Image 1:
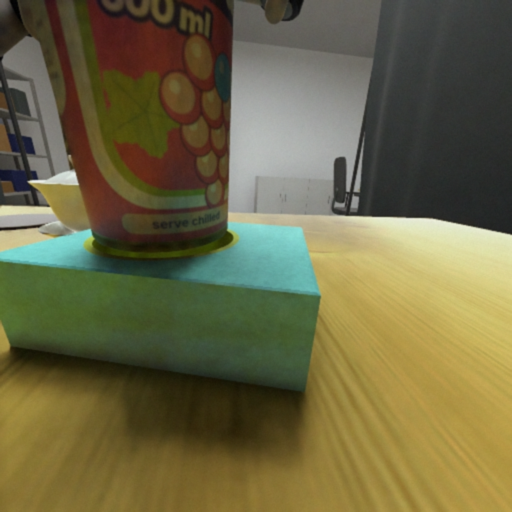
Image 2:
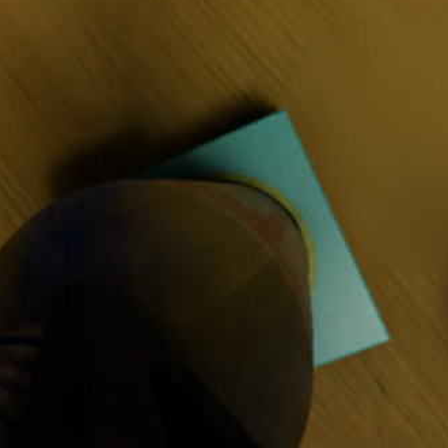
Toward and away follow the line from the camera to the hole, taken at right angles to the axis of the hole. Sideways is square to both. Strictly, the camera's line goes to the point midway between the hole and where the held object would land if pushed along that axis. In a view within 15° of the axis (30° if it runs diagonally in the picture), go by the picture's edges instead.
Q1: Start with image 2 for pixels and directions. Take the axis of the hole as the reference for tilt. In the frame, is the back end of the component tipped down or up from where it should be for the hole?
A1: up
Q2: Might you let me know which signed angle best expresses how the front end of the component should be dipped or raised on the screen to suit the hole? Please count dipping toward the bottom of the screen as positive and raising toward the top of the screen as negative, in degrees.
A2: -5°
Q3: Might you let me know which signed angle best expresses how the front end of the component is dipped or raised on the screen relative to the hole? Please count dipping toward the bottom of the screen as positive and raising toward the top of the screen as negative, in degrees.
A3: +5°
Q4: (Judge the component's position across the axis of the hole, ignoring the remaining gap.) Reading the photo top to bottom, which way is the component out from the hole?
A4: Toward the top
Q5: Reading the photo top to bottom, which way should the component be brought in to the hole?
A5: Toward the bottom
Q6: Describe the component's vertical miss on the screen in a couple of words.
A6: Too far up
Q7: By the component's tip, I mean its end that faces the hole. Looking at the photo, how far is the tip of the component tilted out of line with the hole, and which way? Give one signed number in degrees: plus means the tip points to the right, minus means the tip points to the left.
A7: 5°
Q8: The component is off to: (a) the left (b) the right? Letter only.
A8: b
